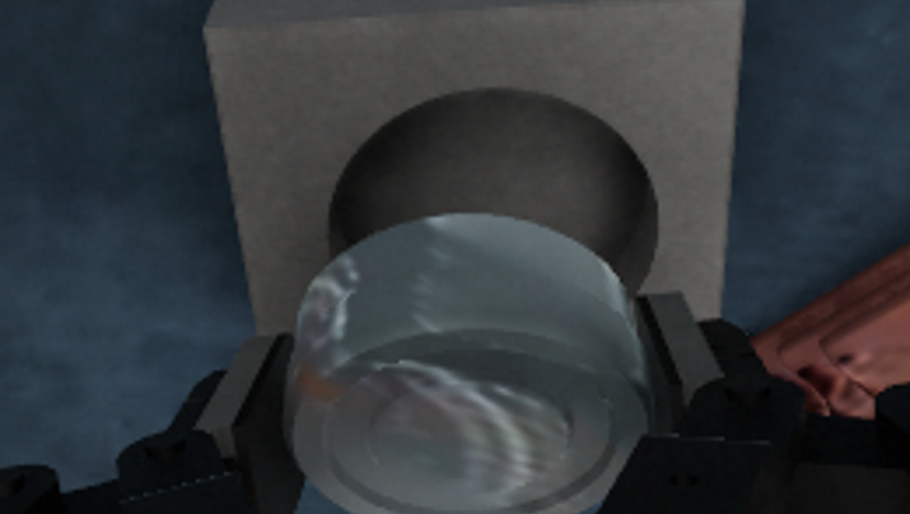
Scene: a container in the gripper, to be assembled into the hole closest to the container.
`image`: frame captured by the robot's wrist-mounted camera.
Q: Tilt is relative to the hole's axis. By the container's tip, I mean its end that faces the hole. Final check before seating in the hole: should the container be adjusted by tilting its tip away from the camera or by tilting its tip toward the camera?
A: It should be adjusted by tilting its tip 12° away from the camera.
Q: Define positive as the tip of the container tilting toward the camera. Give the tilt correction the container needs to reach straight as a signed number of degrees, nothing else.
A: -12
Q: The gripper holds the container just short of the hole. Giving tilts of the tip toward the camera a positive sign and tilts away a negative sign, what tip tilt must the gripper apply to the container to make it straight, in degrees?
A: -12°
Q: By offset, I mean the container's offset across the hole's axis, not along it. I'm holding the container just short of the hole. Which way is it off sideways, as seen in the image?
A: Left.
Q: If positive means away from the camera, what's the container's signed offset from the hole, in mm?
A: +5.8 mm
